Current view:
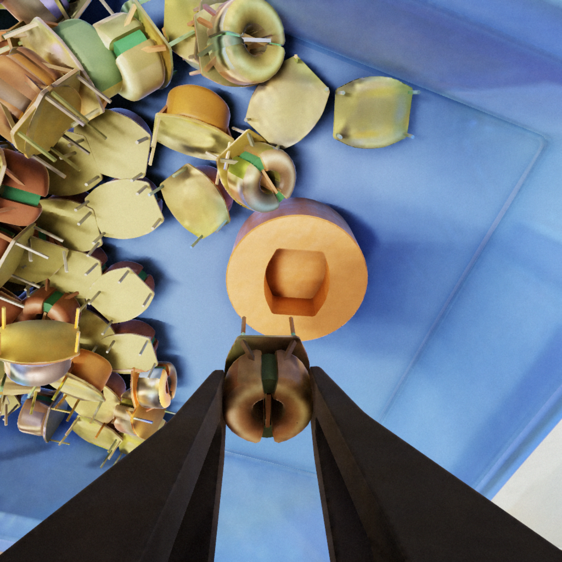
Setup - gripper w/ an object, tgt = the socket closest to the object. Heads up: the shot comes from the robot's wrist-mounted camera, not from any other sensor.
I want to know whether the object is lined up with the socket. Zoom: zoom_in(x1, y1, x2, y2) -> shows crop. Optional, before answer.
zoom_in(130, 190, 390, 450)
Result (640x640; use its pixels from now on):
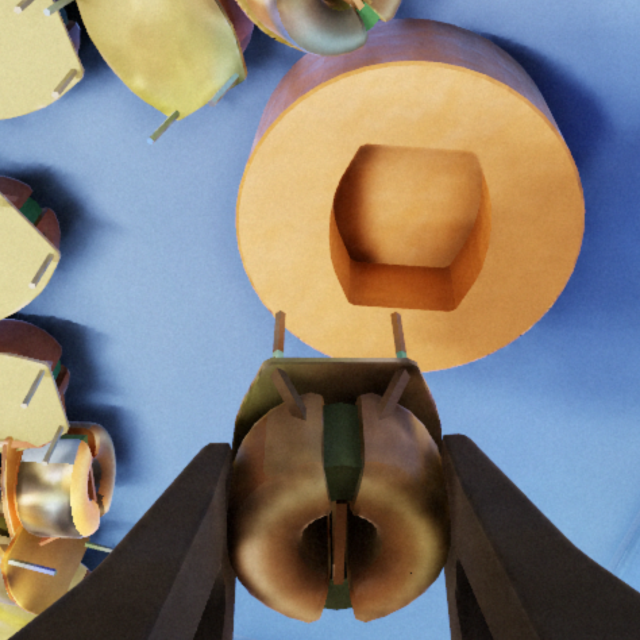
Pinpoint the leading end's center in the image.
[335, 398]
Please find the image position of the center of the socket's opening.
[409, 231]
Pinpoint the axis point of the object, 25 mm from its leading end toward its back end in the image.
[339, 527]
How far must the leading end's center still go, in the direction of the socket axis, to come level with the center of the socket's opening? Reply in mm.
49.0 mm
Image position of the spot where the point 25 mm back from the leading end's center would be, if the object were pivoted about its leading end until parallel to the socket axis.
[327, 528]
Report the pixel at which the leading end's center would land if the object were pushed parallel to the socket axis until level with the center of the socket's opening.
[345, 239]
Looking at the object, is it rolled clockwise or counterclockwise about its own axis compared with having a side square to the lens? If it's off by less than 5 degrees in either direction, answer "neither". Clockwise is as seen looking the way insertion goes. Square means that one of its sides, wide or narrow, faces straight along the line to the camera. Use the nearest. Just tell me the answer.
neither
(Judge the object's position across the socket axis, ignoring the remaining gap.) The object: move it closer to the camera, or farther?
Closer
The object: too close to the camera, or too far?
Too far
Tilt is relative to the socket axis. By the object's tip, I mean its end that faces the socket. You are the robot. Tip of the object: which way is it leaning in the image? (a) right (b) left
b
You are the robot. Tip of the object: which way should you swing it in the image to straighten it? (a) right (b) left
a
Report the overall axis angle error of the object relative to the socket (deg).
3 degrees
